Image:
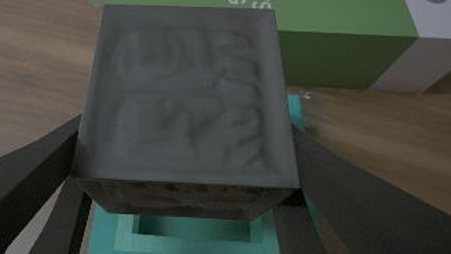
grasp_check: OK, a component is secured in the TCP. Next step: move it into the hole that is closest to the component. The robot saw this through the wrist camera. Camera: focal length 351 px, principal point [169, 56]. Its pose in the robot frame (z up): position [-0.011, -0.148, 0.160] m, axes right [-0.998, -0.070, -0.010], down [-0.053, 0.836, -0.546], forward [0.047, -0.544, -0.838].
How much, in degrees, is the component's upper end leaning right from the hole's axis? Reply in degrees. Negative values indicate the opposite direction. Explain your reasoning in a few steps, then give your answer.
Leading end at [182, 144]
50 mm back along its center line: [186, 86]
If it were straight, that would be at [186, 85]
The difference has a component of 0.4 px right
At about 3.57 px/mm, that's 0.4 / 3.57 = 0.1 mm
Its upper end leans asin(0.1 / 50) = 0° that way
So: 0
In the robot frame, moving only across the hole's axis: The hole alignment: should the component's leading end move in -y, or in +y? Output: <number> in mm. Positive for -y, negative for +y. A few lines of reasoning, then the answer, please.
Move right ≈ 8.4 mm, along [-0.99, 0.10, 0.00]
Move away from the camera ≈ -2.7 mm, along [-0.10, -0.99, 0.00]
y: 8.4 × 0.1 + -2.7 × -0.99 = 3.5 mm
So: -3.5
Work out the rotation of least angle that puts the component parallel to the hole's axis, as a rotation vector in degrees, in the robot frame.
[1, 0, 0]
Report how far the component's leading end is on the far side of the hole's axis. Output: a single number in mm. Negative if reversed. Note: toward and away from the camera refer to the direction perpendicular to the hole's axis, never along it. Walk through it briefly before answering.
Leading end at [182, 144], hole at [198, 172]
Gap along the axis ≈ 25.7 mm
Pushed straight in, it lands at [181, 163]
Its miss has a component of 5.9 px away from the camera
Scale that way ≈ 2.19 px/mm
Offset = 5.9 / 2.19 = 2.7 mm
So: 2.7
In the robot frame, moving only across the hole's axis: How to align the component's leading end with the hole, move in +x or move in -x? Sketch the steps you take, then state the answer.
Move right ≈ 8.4 mm, along [-0.99, 0.10, 0.00]
Move away from the camera ≈ -2.7 mm, along [-0.10, -0.99, 0.00]
x: 8.4 × -0.99 + -2.7 × -0.1 = -8.0 mm
So: -x
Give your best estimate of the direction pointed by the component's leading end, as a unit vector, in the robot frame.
[0.00, -0.01, -1.00]
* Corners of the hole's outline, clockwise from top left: [145, 113], [254, 120], [263, 243], [131, 233]
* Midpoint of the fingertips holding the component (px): [184, 125]
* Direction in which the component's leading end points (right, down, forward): [0.01, 0.54, 0.84]
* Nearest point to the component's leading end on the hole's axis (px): [202, 154]
